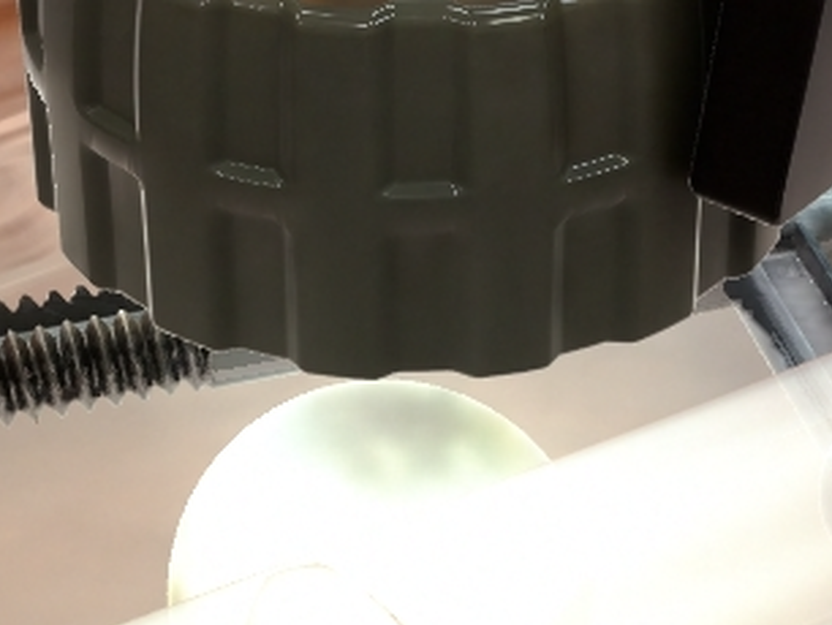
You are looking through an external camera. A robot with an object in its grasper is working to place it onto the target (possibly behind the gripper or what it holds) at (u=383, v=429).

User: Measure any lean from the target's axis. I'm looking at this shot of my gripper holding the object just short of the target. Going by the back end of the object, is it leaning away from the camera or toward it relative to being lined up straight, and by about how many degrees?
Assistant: Away from the camera, 1.9°

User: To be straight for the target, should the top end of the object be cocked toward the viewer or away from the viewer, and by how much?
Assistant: Toward the viewer, 1.9°

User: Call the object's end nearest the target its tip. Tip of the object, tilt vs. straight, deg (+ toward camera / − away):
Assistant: 1.9°

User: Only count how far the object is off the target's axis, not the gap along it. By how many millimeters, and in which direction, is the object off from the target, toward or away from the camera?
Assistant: 9.3 mm away from the camera

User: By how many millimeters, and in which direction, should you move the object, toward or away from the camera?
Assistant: 9.3 mm toward the camera

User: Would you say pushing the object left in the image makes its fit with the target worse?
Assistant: No

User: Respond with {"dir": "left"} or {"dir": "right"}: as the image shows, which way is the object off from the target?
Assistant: {"dir": "right"}

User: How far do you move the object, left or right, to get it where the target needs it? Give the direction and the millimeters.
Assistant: 2.7 mm left
